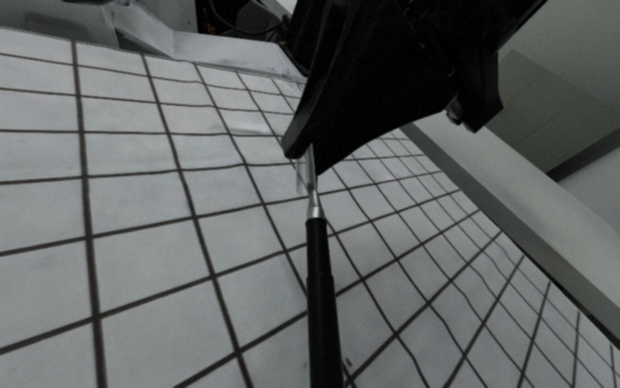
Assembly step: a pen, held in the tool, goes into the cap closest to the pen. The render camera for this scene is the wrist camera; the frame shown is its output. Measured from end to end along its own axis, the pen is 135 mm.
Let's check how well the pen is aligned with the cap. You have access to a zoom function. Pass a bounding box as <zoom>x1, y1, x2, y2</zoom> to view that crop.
<zoom>250, 130, 380, 260</zoom>
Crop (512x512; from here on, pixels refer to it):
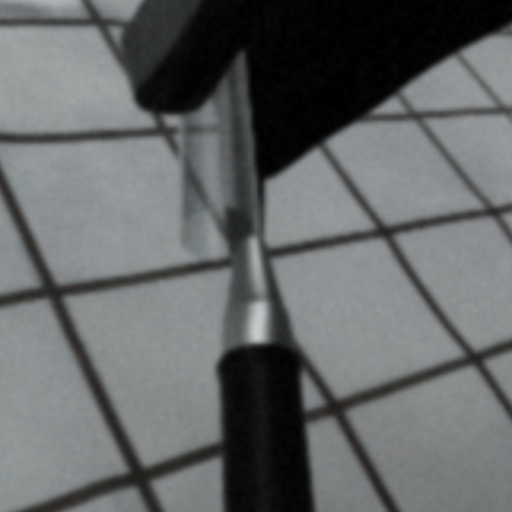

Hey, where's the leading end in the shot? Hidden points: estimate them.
(250, 245)

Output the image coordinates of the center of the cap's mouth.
(220, 234)

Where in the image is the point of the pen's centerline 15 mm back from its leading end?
(258, 362)

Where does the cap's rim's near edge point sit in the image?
(218, 208)

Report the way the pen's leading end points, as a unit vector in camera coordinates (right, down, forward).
[-0.04, -0.79, 0.62]

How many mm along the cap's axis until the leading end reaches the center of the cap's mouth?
6.8 mm

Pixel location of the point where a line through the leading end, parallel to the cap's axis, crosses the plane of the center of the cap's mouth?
(247, 202)

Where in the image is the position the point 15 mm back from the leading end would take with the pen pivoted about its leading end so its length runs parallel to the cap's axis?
(259, 356)

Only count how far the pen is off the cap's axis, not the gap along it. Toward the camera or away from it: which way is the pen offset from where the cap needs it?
Toward

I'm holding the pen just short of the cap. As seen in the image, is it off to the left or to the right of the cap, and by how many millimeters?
To the right, 3.4 mm

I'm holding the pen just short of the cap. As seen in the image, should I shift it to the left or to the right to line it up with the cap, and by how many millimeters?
To the left, 3.4 mm

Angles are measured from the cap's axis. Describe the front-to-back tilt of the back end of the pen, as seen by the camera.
Leaning away from the camera

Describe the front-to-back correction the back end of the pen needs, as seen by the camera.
Leaning toward the camera

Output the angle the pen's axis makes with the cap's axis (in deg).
4.1

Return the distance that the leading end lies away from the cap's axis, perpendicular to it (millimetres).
6.2
